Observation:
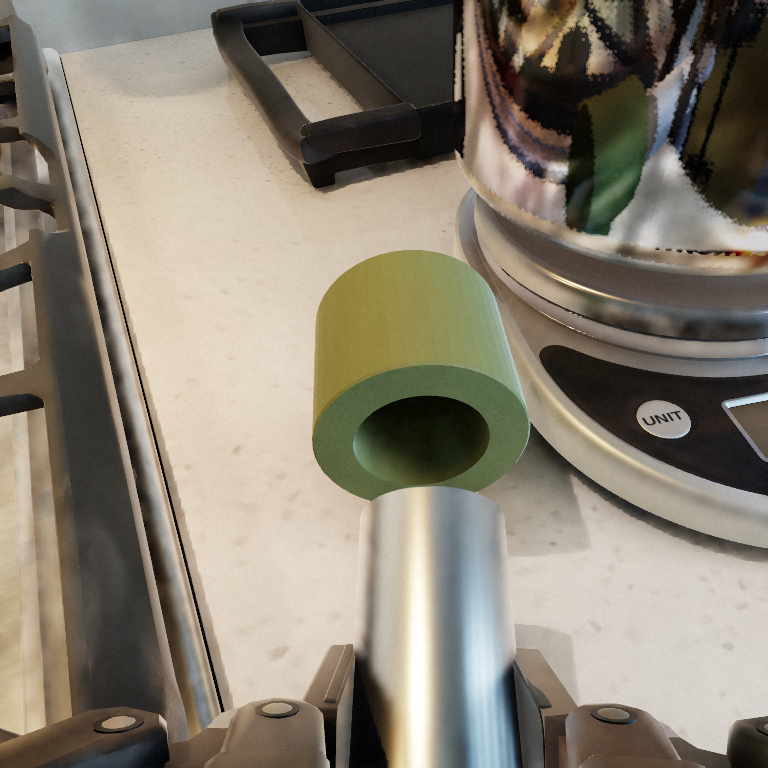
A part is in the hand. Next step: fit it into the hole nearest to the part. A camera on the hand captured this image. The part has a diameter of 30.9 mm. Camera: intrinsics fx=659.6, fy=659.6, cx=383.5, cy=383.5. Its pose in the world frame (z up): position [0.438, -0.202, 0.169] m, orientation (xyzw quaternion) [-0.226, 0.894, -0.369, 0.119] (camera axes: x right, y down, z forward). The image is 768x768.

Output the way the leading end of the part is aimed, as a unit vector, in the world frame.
[0.46, -0.88, 0.14]
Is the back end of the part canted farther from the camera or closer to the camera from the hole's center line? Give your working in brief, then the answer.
If it were straight, the part would be seen about 56° from end-on
It's seen about 64° from end-on
Its back end leans 64 - 56 = 8° farther from the camera, so its leading end points closer to the camera
Final answer: farther
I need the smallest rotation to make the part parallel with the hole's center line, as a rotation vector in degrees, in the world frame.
[7, 4, 5]
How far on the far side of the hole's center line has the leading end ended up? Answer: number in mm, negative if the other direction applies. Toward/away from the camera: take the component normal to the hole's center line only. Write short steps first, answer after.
Leading end at (431, 520), hole at (421, 443)
Gap along the axis ≈ 21.5 mm
Pushed straight in, it lands at (422, 444)
Its miss has a component of 0.7 px farther from the camera
Scale that way ≈ 2.7 px/mm
Offset = 0.7 / 2.7 = 0.3 mm
Final answer: 0.3
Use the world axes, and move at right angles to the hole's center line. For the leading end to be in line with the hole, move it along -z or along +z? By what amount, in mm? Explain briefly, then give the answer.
Move right ≈ -0.1 mm, along [-0.84, -0.54, 0.08]
Move farther from the camera ≈ -0.3 mm, along [-0.06, -0.04, -1.00]
z: -0.1 × 0.08 + -0.3 × -1.0 = 0.3 mm
Final answer: +z, 0.3 mm
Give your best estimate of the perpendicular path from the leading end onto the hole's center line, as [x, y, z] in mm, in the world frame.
[0.1, 0.1, 0.3]
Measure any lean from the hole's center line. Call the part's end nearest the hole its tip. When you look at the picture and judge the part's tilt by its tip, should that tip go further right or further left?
The tip should go further left.
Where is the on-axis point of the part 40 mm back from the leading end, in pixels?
(435, 725)
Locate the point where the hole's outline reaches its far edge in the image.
(426, 484)
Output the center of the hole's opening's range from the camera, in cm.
15.9 cm
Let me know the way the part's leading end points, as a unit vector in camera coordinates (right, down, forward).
[0.03, -0.79, 0.61]
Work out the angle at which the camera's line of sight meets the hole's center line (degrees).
50°
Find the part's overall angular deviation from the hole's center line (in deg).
10°
